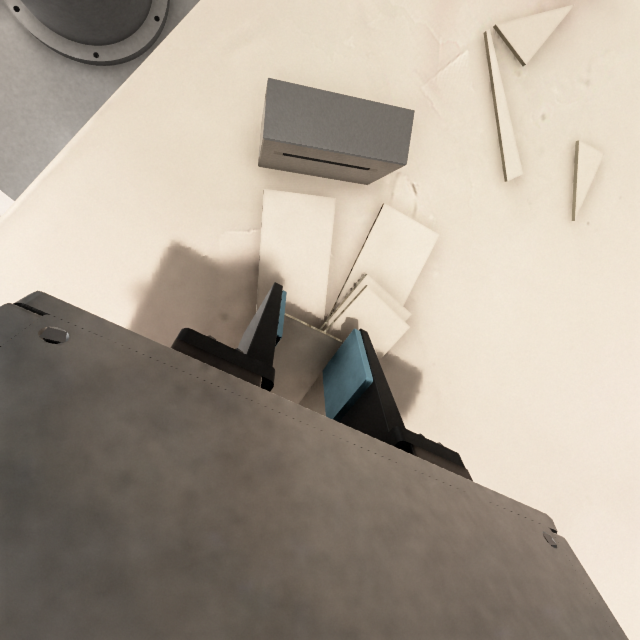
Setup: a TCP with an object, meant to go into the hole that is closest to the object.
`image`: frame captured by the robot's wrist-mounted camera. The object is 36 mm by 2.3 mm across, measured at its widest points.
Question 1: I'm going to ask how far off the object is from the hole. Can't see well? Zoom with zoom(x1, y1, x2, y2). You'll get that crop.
zoom(120, 70, 510, 460)
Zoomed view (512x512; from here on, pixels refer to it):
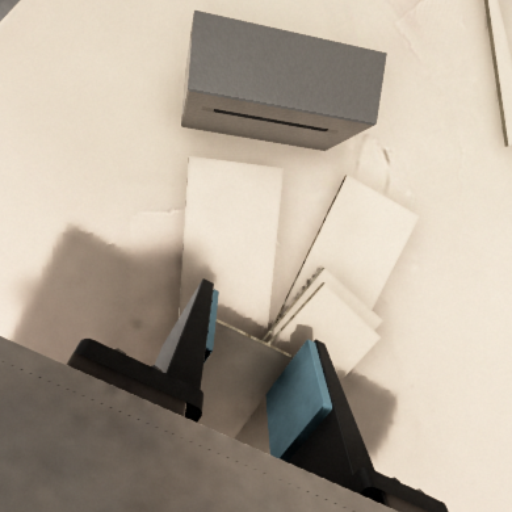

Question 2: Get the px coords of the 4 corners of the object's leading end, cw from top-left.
(207, 314), (291, 355), (293, 358), (207, 317)

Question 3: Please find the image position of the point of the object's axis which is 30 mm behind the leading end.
(208, 399)

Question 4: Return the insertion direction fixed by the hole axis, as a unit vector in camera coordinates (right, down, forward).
[0.11, -0.98, -0.16]

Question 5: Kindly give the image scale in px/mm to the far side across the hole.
0.8

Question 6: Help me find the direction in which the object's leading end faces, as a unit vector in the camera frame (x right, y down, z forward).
[0.54, -0.78, -0.31]

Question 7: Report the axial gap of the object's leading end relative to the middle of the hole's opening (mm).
71 mm

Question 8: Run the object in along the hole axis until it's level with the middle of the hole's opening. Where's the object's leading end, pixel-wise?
(275, 124)

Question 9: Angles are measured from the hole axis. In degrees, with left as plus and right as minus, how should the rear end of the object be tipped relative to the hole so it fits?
-26°

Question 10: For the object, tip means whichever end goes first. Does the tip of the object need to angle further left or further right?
Further left

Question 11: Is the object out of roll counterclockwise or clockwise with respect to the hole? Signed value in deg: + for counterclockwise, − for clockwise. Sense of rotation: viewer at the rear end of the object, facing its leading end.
-5

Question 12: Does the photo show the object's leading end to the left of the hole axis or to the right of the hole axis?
right

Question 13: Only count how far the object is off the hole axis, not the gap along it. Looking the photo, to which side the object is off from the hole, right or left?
Right

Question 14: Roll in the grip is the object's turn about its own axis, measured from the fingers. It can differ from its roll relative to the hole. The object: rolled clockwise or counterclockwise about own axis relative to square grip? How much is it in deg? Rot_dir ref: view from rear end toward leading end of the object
clockwise, 7°

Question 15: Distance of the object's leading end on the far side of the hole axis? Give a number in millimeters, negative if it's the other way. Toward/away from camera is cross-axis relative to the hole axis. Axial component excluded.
4

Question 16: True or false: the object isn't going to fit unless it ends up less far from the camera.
True

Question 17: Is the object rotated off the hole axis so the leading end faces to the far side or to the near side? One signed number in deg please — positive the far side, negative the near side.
-12

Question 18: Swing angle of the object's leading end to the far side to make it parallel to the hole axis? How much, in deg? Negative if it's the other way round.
12
